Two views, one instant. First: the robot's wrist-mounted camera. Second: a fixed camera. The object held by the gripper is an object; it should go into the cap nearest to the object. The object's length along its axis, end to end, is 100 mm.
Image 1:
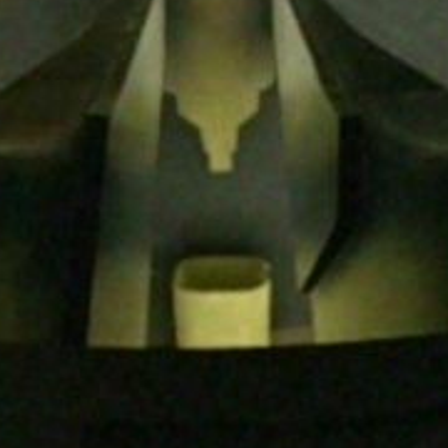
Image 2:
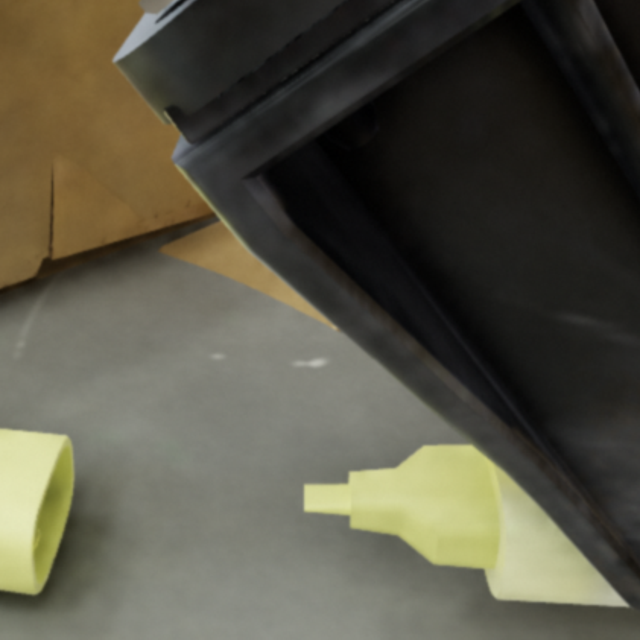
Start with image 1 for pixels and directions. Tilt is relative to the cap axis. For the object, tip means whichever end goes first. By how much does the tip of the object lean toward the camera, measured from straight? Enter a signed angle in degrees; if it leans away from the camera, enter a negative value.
-5.5°

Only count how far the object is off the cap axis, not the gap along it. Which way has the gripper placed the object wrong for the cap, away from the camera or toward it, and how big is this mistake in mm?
Toward the camera, 9 mm.
